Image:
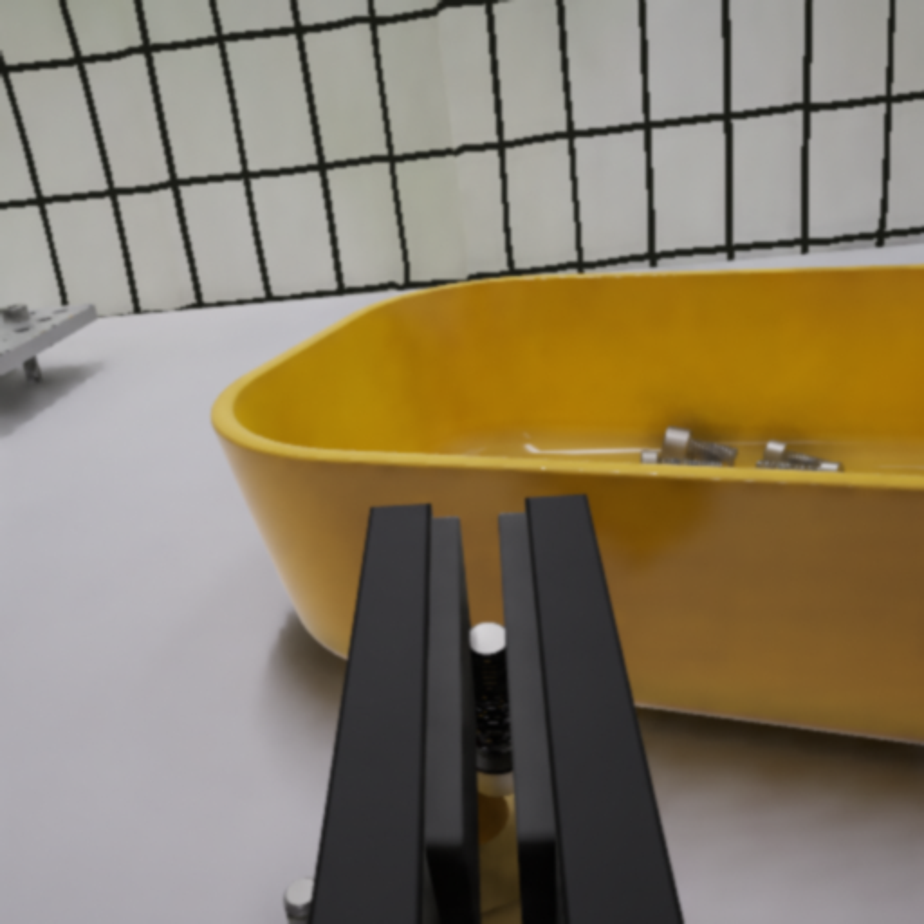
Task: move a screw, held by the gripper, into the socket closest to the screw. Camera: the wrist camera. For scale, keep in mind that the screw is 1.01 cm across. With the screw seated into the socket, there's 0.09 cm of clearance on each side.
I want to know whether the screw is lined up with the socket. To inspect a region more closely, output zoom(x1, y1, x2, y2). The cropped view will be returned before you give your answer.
zoom(210, 430, 680, 900)
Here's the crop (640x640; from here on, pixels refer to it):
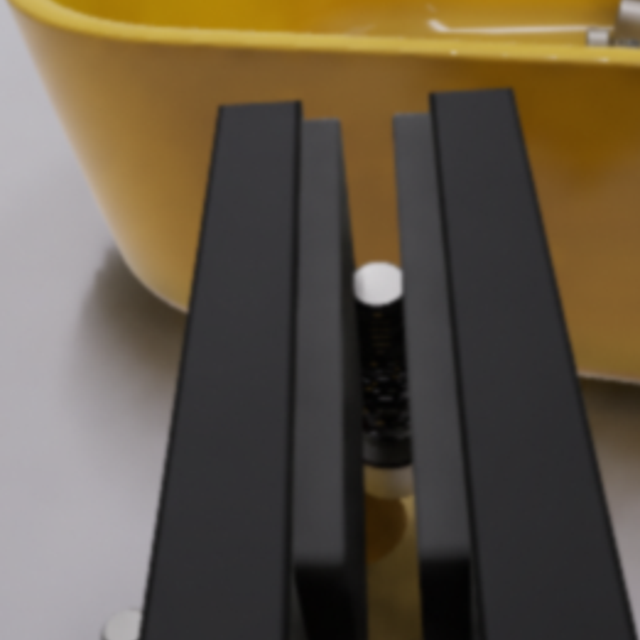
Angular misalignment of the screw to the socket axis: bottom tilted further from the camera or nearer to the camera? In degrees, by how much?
further, 15°
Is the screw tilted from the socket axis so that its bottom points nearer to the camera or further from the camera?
further
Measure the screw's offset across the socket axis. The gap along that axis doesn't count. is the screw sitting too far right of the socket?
yes
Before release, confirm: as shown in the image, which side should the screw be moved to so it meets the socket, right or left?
Left
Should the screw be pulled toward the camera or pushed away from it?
pushed
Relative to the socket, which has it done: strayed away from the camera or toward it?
toward
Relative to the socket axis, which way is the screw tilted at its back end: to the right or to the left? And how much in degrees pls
0°
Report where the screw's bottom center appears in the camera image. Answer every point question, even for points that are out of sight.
x=391, y=456
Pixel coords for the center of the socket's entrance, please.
x=349, y=521
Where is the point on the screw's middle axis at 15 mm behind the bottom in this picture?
x=384, y=362
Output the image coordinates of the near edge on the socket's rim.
x=354, y=567
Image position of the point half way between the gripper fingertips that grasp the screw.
x=374, y=219
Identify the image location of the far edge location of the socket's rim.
x=346, y=480
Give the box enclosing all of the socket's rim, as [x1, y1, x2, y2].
[293, 479, 407, 568]
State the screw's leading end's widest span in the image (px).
101 px
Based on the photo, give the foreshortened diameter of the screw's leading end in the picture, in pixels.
89 px
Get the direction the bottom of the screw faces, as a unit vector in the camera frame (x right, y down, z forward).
[0.07, 0.79, 0.61]
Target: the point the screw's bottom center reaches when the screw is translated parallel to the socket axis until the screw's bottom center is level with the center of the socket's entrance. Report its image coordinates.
x=399, y=529
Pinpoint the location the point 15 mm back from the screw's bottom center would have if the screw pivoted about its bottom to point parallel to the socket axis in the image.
x=379, y=333
